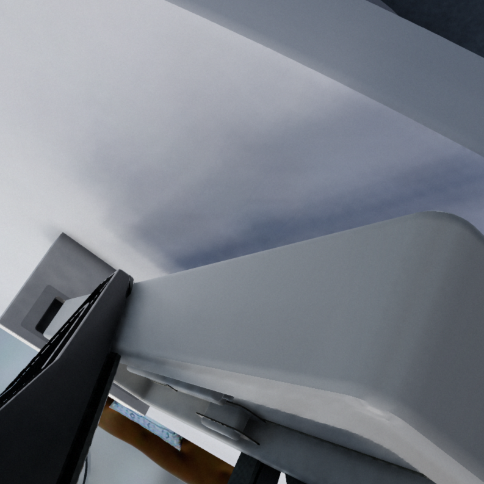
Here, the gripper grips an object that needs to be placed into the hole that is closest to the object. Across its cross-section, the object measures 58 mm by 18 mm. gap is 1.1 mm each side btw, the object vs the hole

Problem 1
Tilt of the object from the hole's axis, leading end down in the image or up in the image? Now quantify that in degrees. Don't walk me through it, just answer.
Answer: 1° up

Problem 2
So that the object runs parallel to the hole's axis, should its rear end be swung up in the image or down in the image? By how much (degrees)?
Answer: 1° up

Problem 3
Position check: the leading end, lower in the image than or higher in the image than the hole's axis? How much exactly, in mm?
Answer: 4 mm lower

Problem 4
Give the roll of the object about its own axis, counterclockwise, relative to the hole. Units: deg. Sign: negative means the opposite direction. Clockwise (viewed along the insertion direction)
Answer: -1

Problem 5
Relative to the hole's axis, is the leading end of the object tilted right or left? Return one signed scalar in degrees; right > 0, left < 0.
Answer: 1
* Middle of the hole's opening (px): (93, 343)
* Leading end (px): (108, 353)
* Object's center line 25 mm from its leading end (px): (126, 358)
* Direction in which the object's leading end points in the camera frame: [-0.35, 0.14, 0.93]

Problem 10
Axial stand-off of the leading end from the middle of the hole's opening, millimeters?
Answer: Hard to tell from nearly end-on: roughly 19 to 42 mm. A side view would settle it.
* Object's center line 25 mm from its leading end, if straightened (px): (127, 356)
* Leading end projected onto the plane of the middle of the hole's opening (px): (87, 350)
